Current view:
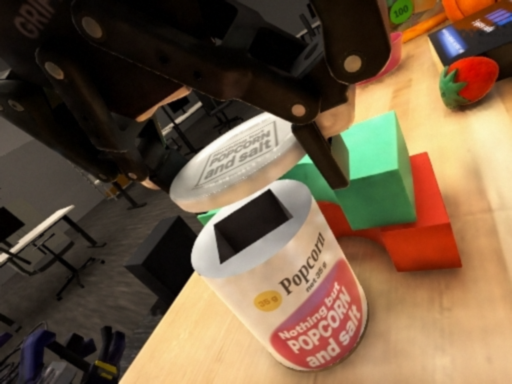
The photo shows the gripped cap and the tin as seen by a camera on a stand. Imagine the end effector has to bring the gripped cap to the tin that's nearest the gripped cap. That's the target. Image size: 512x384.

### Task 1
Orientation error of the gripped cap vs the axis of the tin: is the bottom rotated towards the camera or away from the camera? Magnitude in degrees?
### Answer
Away, 1°

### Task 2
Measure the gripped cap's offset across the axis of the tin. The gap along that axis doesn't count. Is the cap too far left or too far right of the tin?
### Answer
right

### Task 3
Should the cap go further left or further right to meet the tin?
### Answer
left

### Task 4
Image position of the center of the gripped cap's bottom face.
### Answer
[246, 158]

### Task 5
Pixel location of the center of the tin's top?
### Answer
[247, 221]

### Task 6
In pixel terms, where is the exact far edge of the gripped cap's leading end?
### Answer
[231, 143]

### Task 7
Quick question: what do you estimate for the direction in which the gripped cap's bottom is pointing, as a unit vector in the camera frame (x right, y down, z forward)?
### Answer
[0.48, 0.76, 0.44]

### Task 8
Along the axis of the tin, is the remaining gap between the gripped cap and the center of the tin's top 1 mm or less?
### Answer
No

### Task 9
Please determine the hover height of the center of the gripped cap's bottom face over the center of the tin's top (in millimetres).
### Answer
31.0 mm
